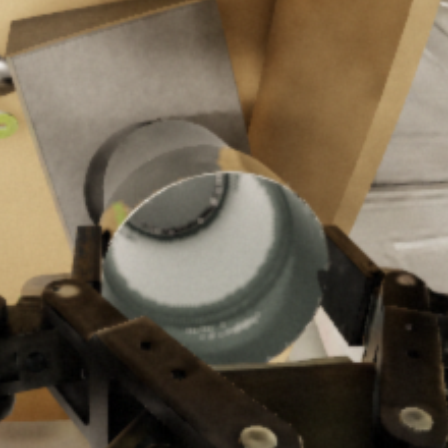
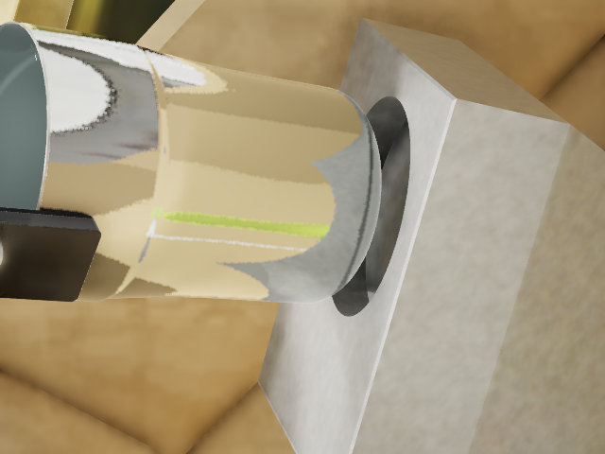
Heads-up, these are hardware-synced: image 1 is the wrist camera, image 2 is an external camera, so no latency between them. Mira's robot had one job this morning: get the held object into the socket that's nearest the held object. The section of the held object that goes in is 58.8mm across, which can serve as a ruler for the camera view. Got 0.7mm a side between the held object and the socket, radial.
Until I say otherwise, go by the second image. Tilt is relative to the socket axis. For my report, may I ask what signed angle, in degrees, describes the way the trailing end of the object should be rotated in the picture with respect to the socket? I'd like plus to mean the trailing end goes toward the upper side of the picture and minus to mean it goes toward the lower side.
+4°
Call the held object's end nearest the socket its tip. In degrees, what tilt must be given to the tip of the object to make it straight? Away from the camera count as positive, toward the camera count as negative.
-12°
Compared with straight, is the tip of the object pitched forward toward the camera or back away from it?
The tip is pitched back away from the camera.
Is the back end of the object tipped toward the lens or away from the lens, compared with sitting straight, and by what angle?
Toward the lens, 12°
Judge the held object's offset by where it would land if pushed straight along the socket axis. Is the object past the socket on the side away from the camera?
Yes
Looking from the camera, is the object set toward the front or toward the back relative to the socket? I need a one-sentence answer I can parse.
It is set toward the back.
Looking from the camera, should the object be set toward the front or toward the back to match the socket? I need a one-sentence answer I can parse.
It should be set toward the front.
